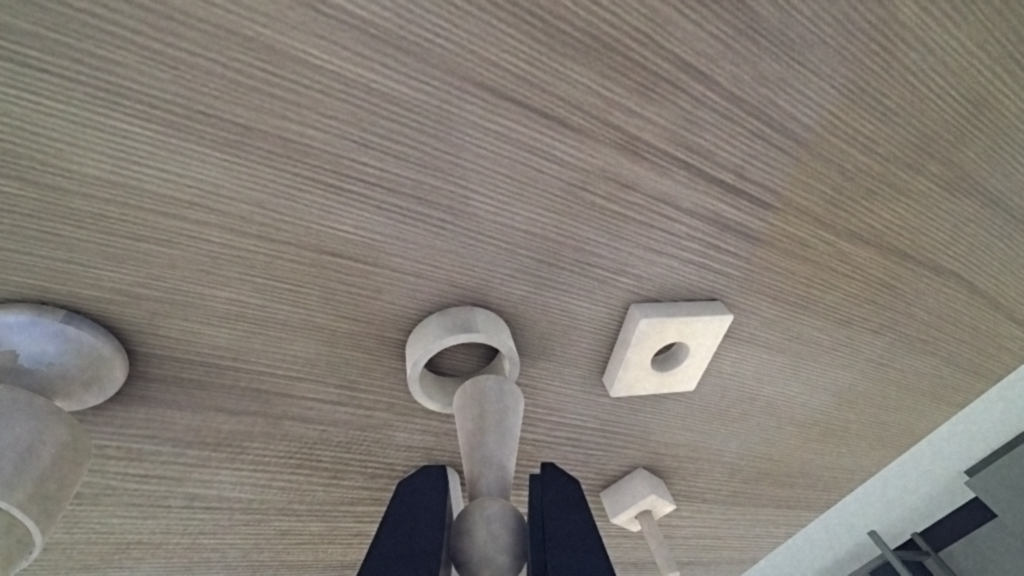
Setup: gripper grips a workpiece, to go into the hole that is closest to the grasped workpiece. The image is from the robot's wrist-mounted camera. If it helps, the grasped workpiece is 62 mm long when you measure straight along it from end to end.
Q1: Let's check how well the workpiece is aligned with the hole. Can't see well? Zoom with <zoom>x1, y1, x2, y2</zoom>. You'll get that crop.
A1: <zoom>290, 166, 700, 576</zoom>
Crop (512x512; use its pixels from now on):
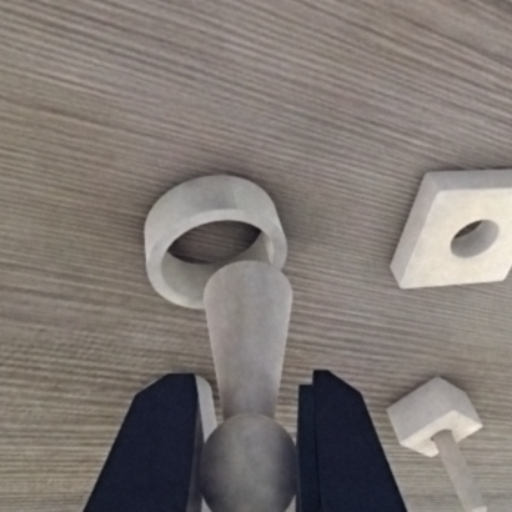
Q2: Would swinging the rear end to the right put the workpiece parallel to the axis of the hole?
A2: Yes
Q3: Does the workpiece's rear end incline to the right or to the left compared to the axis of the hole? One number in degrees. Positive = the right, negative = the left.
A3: -8.7
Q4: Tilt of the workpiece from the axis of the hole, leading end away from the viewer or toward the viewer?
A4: Away
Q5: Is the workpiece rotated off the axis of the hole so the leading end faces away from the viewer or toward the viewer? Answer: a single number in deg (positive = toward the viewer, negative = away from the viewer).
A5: -12.8
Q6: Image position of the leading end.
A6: x=248, y=296
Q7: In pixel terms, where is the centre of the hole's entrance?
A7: x=219, y=263
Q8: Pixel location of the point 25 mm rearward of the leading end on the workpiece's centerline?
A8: x=248, y=364
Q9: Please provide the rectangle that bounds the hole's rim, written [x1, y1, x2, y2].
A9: [162, 221, 274, 301]
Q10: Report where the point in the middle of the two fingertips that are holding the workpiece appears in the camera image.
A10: x=250, y=403
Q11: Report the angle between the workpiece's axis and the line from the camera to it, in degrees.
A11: 38.8°
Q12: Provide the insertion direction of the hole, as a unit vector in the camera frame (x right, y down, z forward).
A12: [-0.22, -0.59, 0.78]
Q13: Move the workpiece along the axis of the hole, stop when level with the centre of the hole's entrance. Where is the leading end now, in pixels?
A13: x=239, y=259
